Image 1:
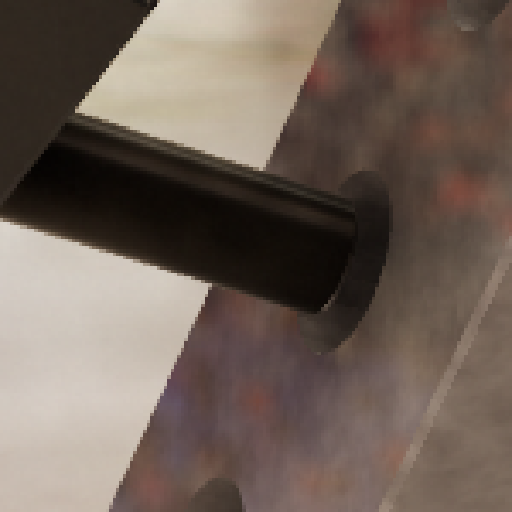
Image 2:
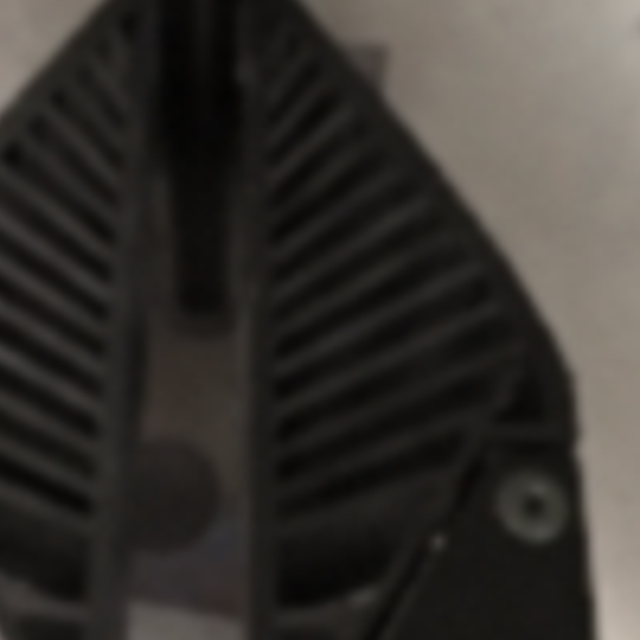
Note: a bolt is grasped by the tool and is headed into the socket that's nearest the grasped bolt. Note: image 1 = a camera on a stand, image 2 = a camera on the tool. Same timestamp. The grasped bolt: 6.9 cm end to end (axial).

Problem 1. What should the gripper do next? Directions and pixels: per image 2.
Tilt the bolt's tail end 4° to the left, pivoting on its leading end. Then guide it straight in.

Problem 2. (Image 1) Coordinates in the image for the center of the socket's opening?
(343, 261)

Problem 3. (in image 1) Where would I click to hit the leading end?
(333, 257)

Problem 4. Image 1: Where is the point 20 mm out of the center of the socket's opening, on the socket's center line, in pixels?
(84, 182)

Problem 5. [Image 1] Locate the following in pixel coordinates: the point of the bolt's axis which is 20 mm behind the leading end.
(67, 174)

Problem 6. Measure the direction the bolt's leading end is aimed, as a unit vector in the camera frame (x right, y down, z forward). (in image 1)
[0.88, 0.26, 0.41]

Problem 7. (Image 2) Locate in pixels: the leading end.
(202, 285)

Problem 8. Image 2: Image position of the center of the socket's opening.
(202, 288)

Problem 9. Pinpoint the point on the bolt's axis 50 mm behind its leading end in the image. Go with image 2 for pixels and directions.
(198, 16)

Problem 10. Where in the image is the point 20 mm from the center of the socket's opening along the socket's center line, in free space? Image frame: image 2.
(187, 196)

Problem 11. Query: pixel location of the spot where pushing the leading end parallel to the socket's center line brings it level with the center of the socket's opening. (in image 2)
(203, 288)

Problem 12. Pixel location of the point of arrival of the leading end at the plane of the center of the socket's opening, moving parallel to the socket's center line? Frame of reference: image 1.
(343, 260)
